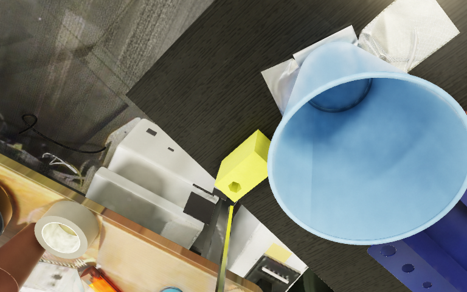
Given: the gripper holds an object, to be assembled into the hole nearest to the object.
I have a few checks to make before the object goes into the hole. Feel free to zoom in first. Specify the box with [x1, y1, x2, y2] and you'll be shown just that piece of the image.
[180, 150, 280, 250]
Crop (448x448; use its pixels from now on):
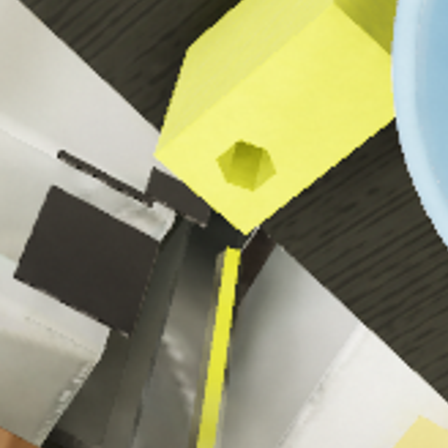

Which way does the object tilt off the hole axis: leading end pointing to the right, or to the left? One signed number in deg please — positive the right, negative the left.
-1

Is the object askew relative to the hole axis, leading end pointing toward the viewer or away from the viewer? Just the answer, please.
Away

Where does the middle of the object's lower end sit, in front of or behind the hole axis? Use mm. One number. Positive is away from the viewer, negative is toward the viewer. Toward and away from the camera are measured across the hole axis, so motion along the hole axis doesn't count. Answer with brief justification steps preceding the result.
Leading end at [230, 257], hole at [246, 166]
Gap along the axis ≈ 15.5 mm
Pushed straight in, it lands at [242, 205]
Its miss has a component of 39.0 px away from the viewer
Scale that way ≈ 4.55 px/mm
Offset = 39.0 / 4.55 = 8.6 mm
=> 8.6

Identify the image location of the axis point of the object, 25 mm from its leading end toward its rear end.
[215, 333]

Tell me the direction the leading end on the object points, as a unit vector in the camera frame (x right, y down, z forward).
[0.09, -0.33, 0.94]

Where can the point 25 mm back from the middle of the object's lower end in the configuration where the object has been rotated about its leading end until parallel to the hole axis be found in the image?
[209, 351]

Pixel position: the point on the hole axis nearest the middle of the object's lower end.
[234, 216]
